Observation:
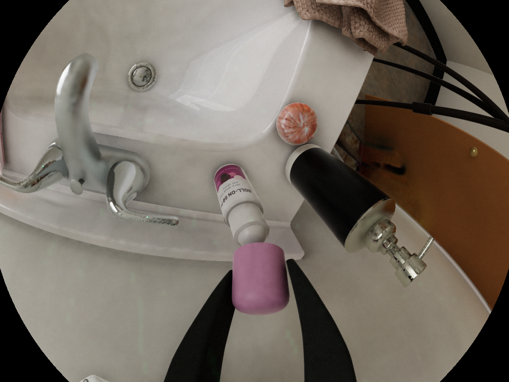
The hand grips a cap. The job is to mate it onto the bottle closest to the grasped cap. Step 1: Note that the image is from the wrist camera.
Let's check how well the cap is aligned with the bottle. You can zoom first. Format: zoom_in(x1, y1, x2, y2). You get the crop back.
zoom_in(180, 230, 290, 340)
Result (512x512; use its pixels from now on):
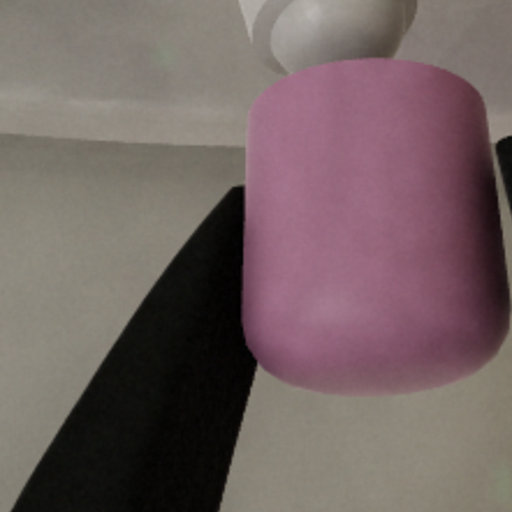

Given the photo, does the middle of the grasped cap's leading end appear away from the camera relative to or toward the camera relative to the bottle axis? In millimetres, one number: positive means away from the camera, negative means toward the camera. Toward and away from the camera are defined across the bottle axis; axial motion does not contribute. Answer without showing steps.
-2.9

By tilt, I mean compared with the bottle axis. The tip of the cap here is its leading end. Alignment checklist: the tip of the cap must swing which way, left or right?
left

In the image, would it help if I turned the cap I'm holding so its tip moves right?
No

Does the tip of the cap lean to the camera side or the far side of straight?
It leans to the camera side, by 1.6°.

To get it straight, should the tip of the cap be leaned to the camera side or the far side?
Lean it 1.6° to the far side.

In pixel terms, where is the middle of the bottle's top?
(356, 70)

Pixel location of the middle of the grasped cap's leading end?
(367, 122)

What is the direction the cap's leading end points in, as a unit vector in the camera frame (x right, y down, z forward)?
[-0.03, -0.64, 0.77]

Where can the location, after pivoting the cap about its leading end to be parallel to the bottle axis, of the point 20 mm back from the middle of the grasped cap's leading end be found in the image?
(411, 229)
